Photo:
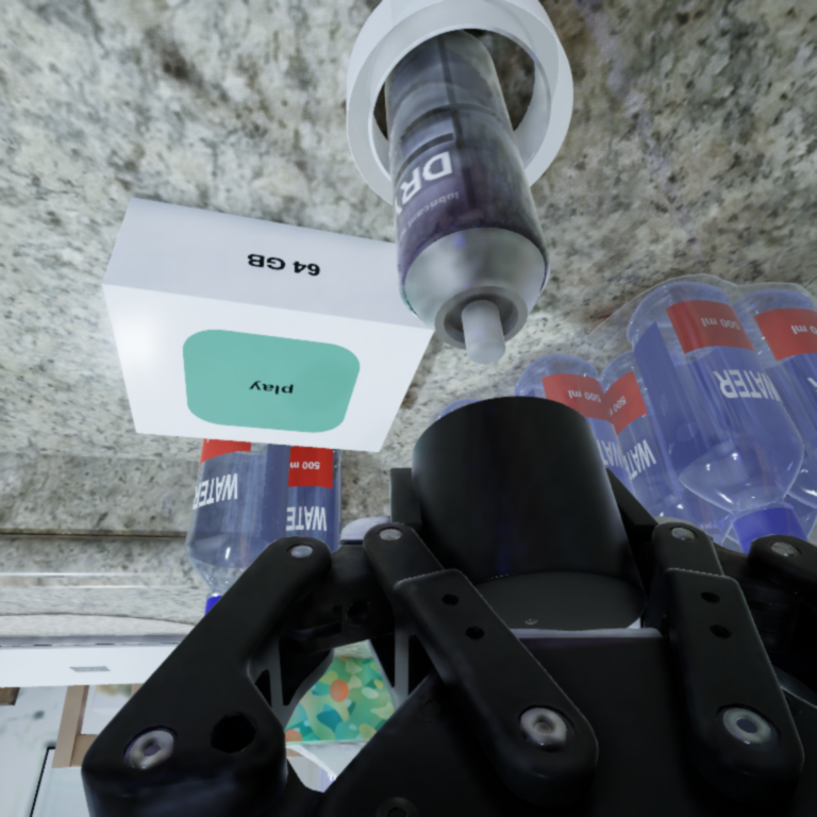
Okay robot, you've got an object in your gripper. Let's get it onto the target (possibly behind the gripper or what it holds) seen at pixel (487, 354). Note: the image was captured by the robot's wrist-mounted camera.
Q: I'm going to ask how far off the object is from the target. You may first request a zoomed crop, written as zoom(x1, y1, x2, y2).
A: zoom(240, 230, 630, 620)
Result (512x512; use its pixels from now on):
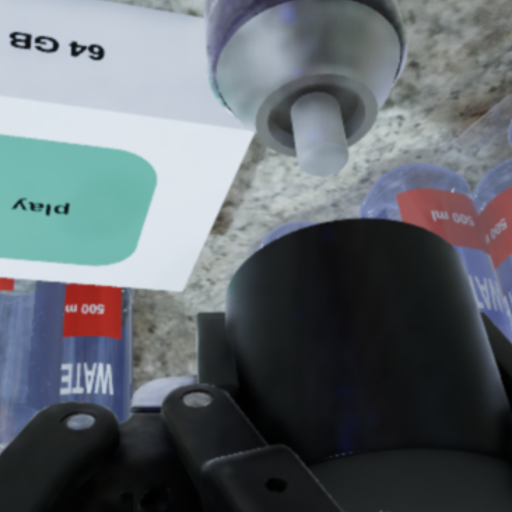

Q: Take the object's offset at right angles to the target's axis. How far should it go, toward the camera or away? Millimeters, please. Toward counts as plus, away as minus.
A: +5 mm

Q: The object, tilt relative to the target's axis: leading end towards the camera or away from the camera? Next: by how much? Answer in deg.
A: away, 8 degrees

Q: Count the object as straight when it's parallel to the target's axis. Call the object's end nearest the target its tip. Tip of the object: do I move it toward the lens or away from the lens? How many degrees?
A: Toward the lens, 8°

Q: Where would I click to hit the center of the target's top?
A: (324, 163)

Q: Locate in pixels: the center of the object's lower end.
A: (343, 297)

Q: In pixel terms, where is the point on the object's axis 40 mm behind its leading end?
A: (376, 477)

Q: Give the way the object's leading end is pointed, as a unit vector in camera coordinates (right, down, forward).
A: [-0.04, -0.75, 0.66]

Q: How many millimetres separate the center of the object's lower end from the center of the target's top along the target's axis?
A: 33 mm

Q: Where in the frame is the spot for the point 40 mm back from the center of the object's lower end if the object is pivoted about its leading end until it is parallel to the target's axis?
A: (376, 487)

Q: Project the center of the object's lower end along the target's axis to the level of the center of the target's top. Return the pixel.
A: (322, 176)
